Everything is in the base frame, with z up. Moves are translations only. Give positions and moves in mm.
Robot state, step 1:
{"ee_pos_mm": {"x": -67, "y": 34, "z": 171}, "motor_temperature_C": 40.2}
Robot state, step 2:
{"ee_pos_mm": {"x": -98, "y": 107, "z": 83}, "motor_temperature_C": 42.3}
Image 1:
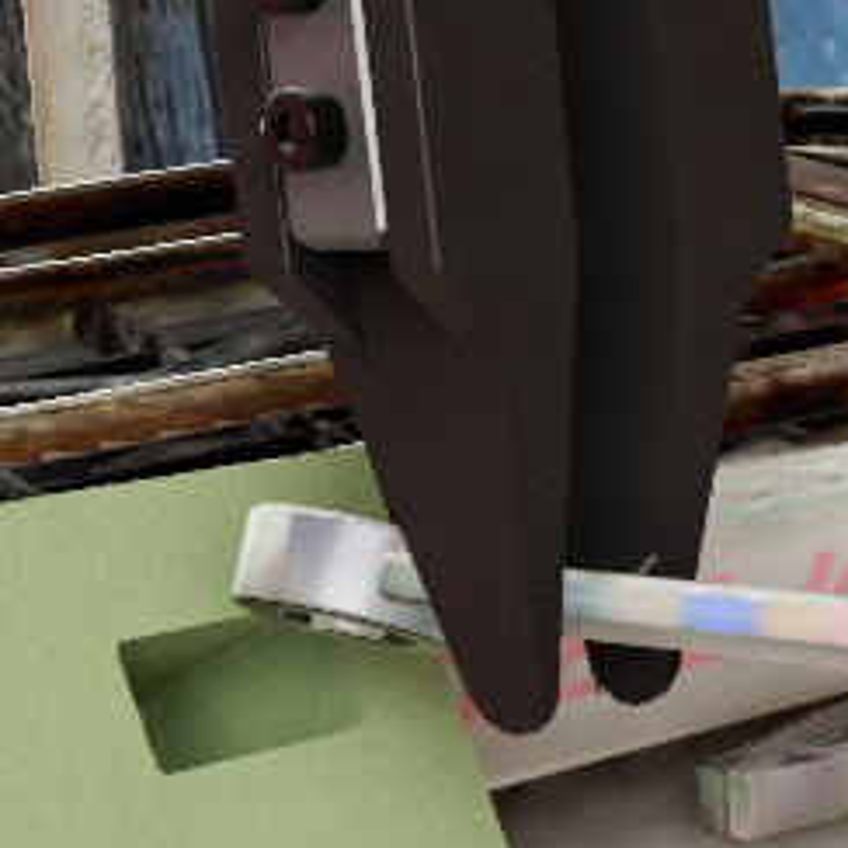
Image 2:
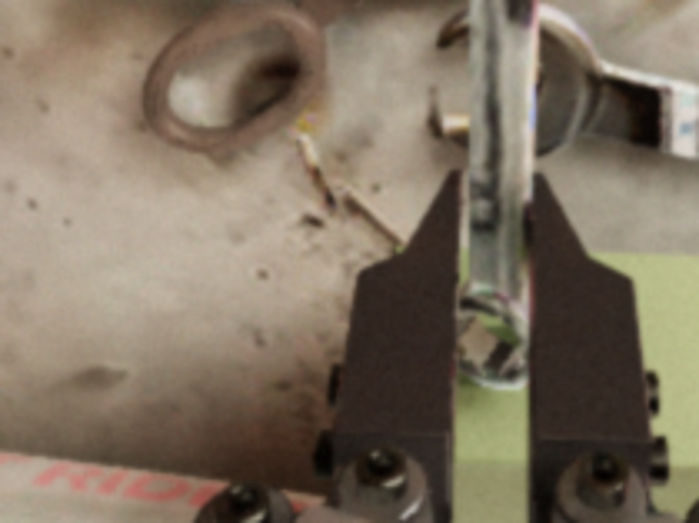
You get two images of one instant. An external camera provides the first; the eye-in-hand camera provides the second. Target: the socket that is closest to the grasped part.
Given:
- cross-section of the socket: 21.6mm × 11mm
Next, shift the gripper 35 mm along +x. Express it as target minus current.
{"x": 35, "y": 0, "z": 0}
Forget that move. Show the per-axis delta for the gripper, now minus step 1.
{"x": -31, "y": 73, "z": -88}
